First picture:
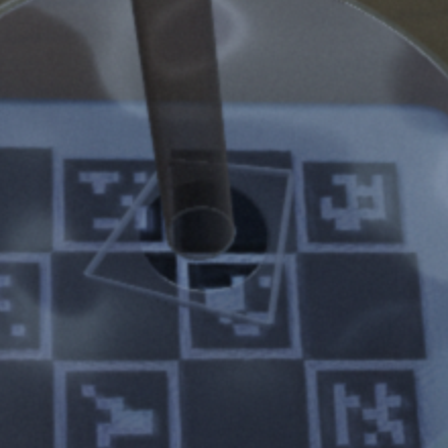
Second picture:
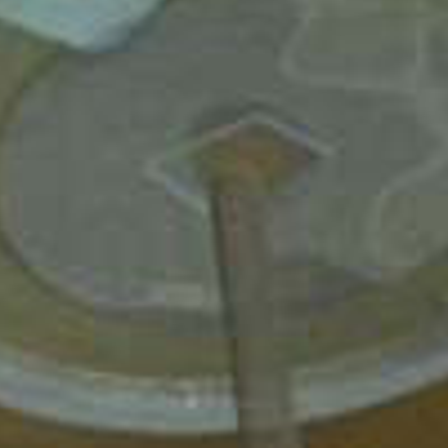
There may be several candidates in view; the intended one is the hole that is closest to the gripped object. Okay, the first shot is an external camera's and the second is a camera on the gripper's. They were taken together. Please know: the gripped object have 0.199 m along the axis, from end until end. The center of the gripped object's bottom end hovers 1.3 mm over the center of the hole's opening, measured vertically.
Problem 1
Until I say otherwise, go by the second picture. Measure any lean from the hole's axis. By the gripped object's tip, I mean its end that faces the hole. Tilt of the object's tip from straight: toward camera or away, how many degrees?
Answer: Away, 10°
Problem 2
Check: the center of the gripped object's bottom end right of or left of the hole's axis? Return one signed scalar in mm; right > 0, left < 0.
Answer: 0.1
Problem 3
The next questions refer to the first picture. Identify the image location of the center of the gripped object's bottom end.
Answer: [200, 234]
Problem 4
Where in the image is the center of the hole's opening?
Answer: [200, 245]
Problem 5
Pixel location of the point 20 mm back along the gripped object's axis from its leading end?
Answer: [177, 53]
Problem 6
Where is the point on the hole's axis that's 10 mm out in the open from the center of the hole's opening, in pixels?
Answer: [204, 175]
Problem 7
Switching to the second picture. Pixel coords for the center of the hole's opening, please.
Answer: [232, 177]
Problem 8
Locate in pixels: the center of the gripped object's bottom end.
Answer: [234, 185]
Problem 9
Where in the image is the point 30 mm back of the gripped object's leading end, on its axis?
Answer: [260, 374]
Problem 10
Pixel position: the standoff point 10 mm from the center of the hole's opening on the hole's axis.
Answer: [242, 249]
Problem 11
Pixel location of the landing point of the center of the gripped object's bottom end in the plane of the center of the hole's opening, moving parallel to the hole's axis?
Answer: [233, 176]
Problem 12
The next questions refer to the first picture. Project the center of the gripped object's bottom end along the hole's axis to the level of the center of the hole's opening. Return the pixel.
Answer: [199, 243]
